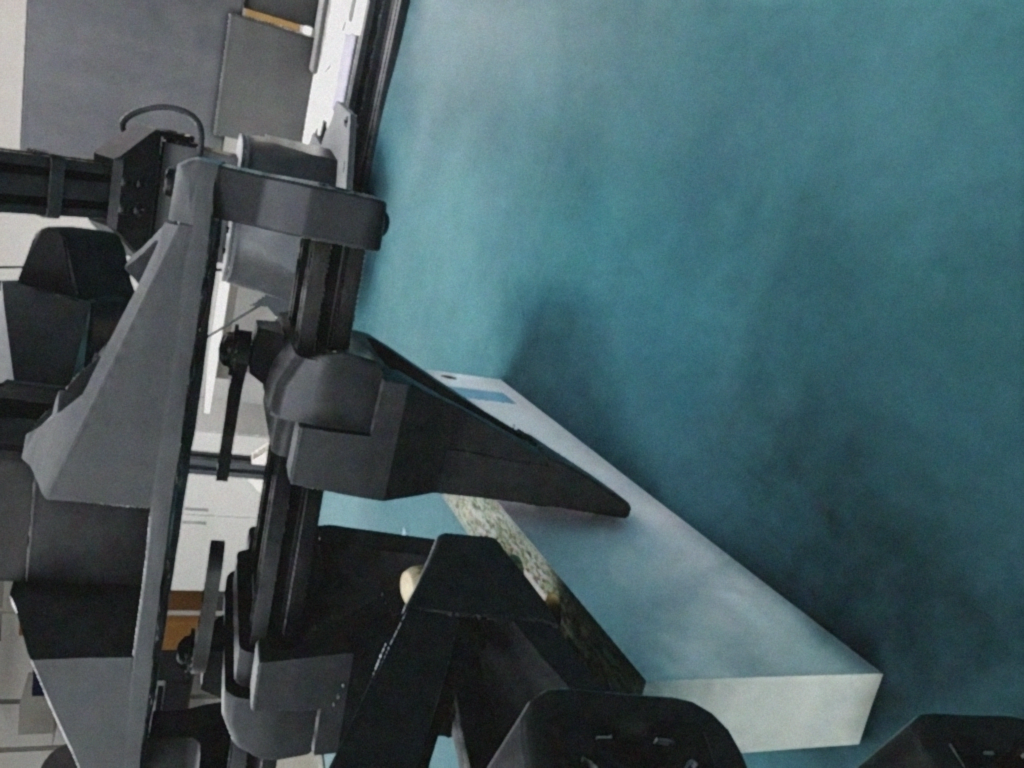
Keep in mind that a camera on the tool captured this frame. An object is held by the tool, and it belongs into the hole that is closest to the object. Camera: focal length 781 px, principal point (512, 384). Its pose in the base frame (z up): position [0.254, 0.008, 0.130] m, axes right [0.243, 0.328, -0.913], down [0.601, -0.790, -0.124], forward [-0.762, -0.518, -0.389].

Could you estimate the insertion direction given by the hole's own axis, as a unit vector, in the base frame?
[0.00, 0.00, -1.00]
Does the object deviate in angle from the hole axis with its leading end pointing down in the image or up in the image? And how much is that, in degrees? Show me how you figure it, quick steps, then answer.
Leading end at (517, 569)
20 mm back along its center line: (428, 584)
If it were straight, that would be at (424, 566)
The difference has a component of 17.5 px down in the image
At about 5.31 px/mm, that's 17.5 / 5.31 = 3.3 mm
Its tail end leans asin(3.3 / 20) = 9° that way, so its leading end points up in the image
Answer: up, 9°
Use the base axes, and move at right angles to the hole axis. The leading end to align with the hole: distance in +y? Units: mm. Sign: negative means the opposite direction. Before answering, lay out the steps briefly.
Move down in the image ≈ 8.2 mm, along [0.77, -0.64, 0.00]
Move away from the camera ≈ 0.1 mm, along [-0.64, -0.77, 0.00]
y: 8.2 × -0.64 + 0.1 × -0.77 = -5.3 mm
Answer: -5.3
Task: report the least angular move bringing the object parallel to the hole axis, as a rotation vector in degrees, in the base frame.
[-2, -11, 0]
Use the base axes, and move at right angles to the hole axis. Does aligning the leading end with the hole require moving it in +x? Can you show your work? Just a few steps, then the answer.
Move down in the image ≈ 8.2 mm, along [0.77, -0.64, 0.00]
Move away from the camera ≈ 0.1 mm, along [-0.64, -0.77, 0.00]
x: 8.2 × 0.77 + 0.1 × -0.64 = 6.2 mm
Answer: yes
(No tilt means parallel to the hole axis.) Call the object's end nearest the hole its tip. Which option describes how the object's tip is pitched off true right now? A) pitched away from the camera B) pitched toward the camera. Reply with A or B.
A
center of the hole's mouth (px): (552, 611)
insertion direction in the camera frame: [0.91, 0.12, 0.39]
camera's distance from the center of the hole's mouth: 16.9 cm
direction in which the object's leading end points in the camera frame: [0.86, -0.02, 0.51]
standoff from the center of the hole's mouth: 8.2 mm
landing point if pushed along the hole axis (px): (553, 571)
